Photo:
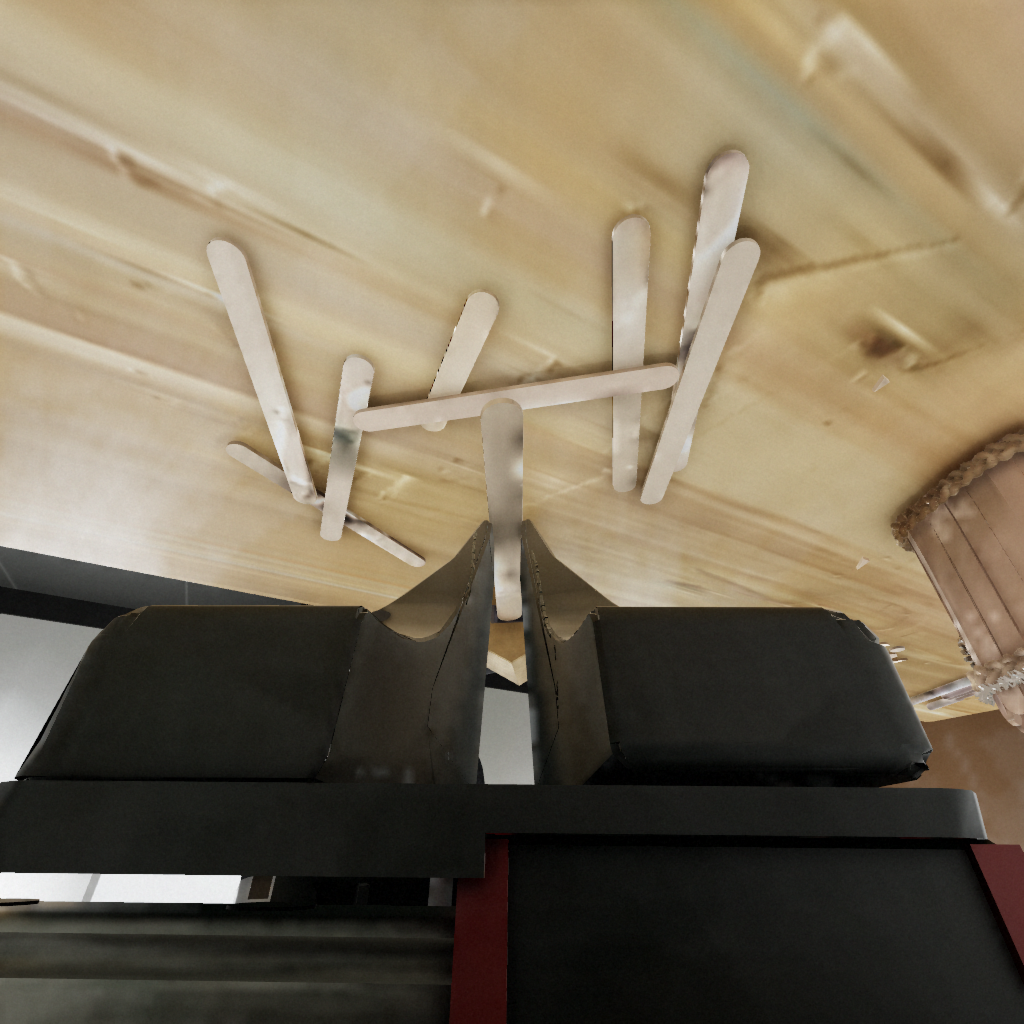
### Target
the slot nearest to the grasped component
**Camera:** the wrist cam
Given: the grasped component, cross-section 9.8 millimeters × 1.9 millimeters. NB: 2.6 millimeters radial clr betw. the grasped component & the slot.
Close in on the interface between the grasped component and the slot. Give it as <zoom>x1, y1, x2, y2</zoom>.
<zoom>450, 550, 550, 650</zoom>
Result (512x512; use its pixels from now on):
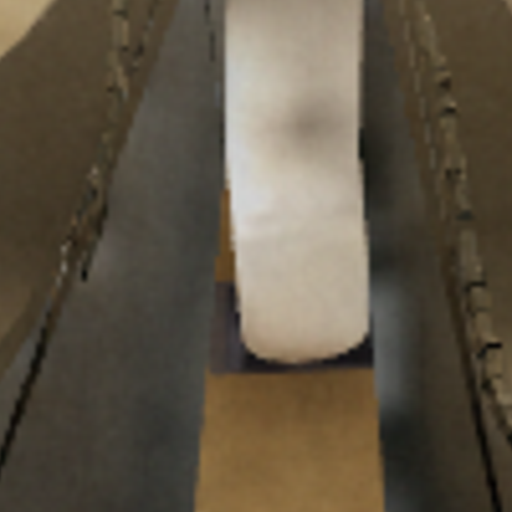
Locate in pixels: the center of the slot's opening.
[315, 323]
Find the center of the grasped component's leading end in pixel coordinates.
[305, 351]
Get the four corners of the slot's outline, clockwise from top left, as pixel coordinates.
[224, 287], [406, 279], [407, 361], [222, 369]
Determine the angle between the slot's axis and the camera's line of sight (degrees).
25
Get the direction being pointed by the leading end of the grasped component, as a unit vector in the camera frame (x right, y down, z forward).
[0.01, 0.60, 0.80]
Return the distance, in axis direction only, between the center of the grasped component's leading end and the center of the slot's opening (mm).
3.0
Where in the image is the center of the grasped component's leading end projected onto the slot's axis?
[310, 308]
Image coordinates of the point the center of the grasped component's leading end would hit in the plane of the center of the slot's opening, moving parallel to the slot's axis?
[309, 366]
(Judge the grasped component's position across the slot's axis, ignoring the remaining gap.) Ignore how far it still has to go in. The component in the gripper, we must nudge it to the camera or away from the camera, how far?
Away from the camera, 3.4 mm.
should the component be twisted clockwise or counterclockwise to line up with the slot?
clockwise
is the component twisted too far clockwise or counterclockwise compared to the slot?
counterclockwise
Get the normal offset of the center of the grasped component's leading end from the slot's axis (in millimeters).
3.7
